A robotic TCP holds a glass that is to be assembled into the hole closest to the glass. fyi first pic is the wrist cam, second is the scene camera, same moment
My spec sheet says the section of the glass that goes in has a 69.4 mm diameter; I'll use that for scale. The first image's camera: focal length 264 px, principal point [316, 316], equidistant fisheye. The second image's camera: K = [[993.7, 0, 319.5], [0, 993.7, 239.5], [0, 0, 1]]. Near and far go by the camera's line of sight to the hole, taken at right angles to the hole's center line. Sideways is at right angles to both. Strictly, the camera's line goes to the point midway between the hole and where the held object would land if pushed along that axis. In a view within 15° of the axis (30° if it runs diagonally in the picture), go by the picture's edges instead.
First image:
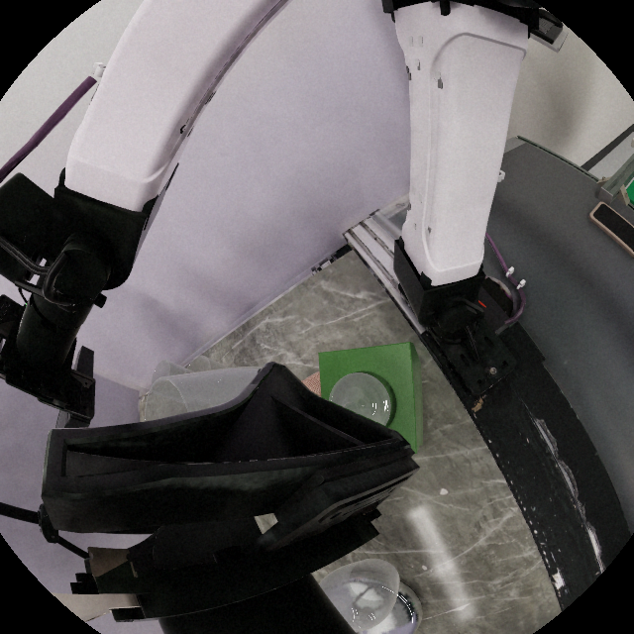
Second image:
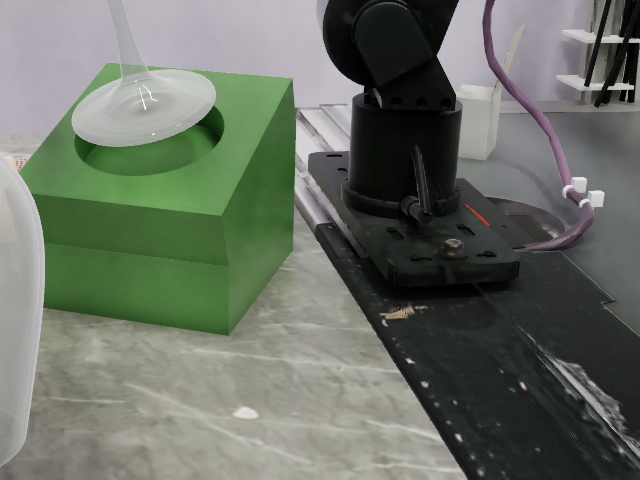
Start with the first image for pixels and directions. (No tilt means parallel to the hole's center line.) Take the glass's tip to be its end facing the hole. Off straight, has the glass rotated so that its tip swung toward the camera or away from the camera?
Toward the camera
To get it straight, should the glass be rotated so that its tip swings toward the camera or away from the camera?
Away from the camera
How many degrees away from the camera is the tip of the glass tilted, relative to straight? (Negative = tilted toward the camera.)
-5°
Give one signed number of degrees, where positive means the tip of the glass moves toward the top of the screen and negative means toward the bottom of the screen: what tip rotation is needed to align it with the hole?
5
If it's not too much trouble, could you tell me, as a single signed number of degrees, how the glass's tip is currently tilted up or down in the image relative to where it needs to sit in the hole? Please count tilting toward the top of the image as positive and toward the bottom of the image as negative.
-5°
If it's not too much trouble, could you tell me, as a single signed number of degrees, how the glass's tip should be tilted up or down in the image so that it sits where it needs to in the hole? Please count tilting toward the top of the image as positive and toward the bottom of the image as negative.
+5°
